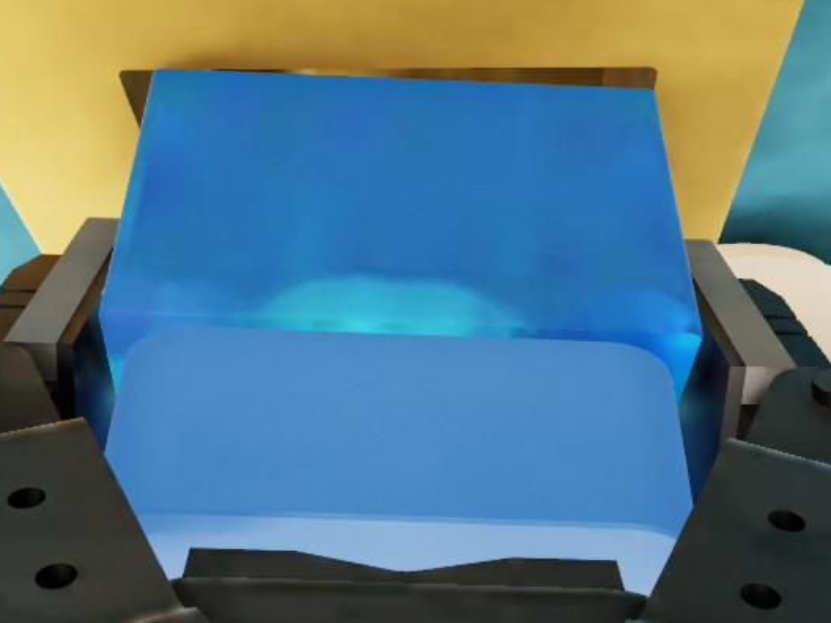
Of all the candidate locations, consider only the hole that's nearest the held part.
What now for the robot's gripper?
Tilt the held part's rear end 11° away from the camera, pivoting on its leading end. Turn it 5° counterclockwise, as seen from its rear end. Then guide it straight in.
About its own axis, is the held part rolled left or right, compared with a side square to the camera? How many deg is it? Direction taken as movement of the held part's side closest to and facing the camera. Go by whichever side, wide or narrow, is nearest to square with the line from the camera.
1° right
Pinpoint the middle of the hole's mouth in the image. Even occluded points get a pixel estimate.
(397, 207)
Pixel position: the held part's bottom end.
(396, 242)
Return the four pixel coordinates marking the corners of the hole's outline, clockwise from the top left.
(115, 69), (660, 66), (606, 310), (209, 308)
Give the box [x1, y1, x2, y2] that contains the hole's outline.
[115, 66, 660, 310]
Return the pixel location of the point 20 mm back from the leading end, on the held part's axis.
(393, 360)
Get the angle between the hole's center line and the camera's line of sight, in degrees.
59
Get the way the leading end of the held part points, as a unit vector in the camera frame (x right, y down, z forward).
[0.01, -0.72, 0.70]
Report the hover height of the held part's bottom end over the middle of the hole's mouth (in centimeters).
0.6
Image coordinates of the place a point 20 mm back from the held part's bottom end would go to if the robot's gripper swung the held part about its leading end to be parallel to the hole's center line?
(392, 375)
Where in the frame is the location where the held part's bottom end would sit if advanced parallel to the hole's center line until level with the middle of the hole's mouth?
(398, 204)
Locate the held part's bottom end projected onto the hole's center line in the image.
(396, 246)
